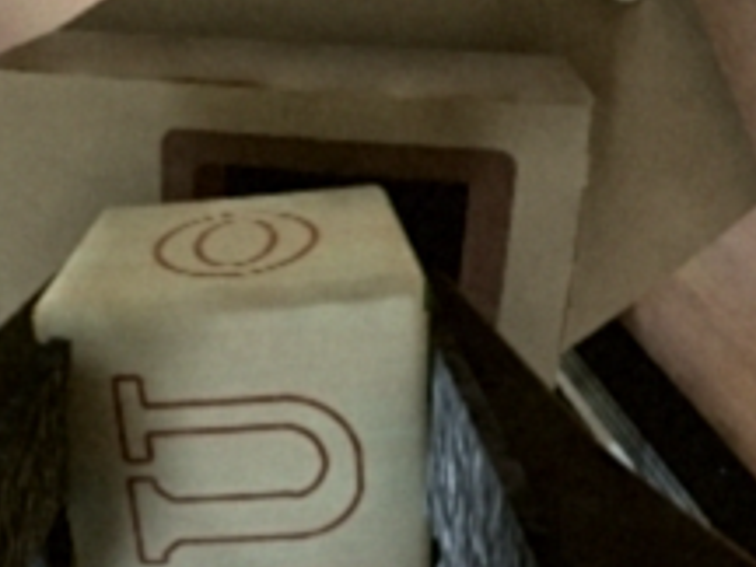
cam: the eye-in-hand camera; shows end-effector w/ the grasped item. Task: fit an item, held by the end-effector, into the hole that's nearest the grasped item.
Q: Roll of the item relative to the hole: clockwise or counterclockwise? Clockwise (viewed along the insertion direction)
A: counterclockwise

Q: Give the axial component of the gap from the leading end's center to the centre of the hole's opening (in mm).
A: 7.2

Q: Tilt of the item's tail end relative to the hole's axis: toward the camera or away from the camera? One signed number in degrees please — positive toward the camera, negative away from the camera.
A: +8.0

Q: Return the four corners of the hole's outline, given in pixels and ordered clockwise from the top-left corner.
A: (192, 162), (480, 182), (449, 430), (191, 402)

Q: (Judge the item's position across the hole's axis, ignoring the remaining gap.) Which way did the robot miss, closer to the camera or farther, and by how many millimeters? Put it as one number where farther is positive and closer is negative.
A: +2.0 mm

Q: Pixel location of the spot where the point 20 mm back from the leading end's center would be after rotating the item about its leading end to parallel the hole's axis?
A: (211, 428)

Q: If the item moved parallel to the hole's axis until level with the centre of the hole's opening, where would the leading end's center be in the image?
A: (265, 300)

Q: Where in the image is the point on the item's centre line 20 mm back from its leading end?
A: (247, 412)

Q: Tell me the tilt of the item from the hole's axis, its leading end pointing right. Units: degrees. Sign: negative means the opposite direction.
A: -7.5

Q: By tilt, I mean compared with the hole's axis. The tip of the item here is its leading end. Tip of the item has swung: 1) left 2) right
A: 1

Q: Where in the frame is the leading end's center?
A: (254, 328)

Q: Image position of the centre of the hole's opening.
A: (327, 304)

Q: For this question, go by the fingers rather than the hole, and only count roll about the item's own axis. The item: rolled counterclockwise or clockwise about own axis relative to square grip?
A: counterclockwise

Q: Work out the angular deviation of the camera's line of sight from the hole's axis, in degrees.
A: 26.9

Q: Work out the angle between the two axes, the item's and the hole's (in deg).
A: 10.9
